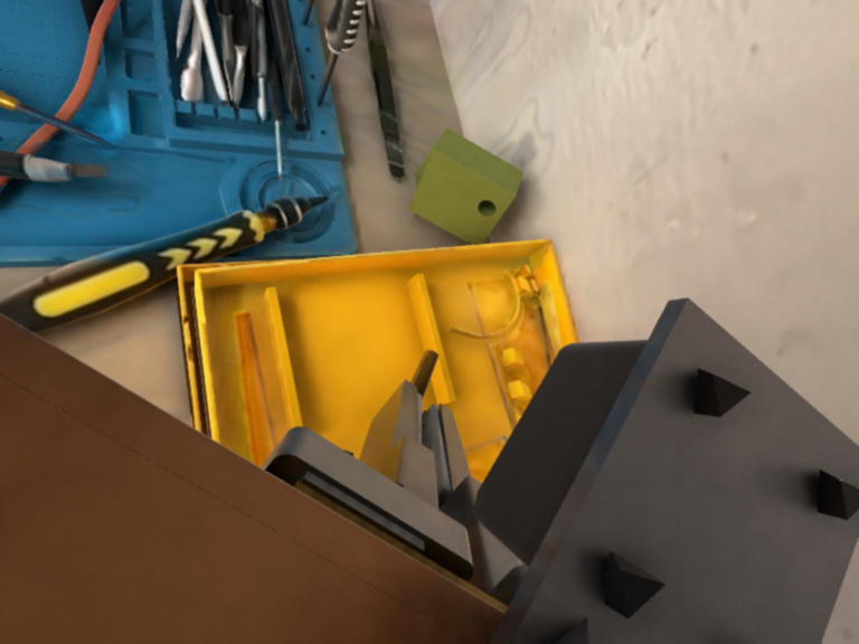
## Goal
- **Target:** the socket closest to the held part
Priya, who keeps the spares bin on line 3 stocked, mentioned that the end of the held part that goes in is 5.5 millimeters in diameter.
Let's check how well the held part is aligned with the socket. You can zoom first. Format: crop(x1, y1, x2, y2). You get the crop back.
crop(270, 140, 620, 490)
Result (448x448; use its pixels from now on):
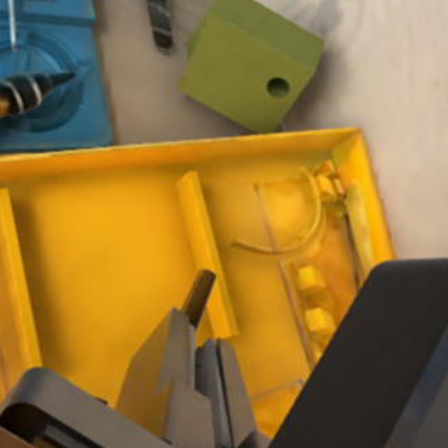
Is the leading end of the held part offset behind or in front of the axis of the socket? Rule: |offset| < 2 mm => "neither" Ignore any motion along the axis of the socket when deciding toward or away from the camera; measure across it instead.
in front
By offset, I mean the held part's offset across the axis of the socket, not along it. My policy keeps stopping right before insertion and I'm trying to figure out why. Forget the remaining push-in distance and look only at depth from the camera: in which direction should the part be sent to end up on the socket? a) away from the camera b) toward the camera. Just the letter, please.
a
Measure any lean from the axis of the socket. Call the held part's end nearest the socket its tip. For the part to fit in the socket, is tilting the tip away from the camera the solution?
Yes
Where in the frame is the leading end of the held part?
[208, 272]
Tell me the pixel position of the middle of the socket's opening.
[278, 87]
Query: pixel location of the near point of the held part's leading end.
[209, 269]
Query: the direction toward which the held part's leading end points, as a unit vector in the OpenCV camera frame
[0.37, -0.83, 0.42]
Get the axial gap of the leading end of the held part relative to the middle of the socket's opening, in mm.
90.5 mm
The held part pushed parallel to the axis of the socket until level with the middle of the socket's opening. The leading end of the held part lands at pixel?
[282, 74]
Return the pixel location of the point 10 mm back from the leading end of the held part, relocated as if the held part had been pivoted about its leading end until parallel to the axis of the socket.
[196, 304]
